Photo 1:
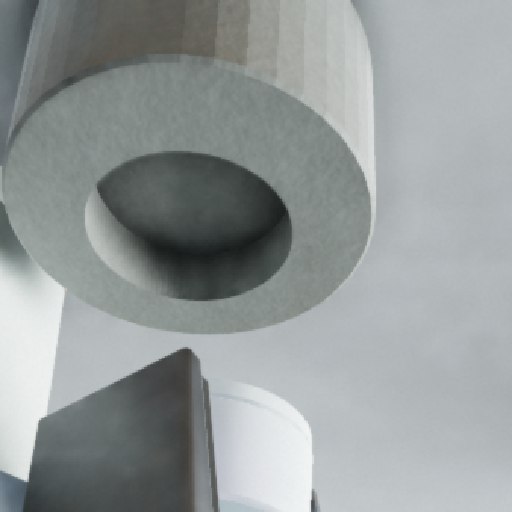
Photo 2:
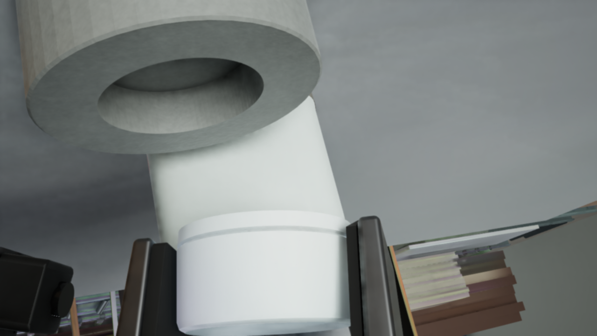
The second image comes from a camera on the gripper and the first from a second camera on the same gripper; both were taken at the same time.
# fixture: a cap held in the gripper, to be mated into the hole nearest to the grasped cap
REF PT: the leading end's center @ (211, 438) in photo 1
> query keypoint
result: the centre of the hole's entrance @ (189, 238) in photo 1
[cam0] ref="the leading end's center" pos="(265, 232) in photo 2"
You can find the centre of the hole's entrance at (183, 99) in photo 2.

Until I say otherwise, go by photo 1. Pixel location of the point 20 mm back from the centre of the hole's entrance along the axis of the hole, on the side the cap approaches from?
(180, 330)

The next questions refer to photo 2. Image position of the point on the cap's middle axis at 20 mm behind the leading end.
(268, 327)

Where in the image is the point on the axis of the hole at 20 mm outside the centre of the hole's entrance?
(197, 178)

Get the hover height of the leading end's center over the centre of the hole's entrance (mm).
36.1 mm

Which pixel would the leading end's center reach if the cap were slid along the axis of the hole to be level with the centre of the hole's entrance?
(233, 84)

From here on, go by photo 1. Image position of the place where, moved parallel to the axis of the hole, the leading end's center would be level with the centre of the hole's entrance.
(222, 277)

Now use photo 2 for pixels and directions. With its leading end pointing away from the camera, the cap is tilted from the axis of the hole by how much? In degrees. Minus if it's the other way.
+1

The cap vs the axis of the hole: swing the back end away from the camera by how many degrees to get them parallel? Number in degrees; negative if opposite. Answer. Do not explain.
+1

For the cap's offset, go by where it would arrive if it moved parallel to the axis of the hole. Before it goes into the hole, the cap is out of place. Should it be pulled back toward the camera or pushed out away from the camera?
Pushed out

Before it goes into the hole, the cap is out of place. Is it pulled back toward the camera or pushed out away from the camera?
Pulled back

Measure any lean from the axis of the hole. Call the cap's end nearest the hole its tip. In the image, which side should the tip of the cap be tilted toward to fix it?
Left

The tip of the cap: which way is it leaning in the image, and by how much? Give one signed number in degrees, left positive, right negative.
-10°

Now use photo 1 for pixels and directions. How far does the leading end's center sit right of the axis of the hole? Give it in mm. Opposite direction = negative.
+7.3

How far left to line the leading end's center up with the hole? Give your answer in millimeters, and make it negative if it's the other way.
+7.3
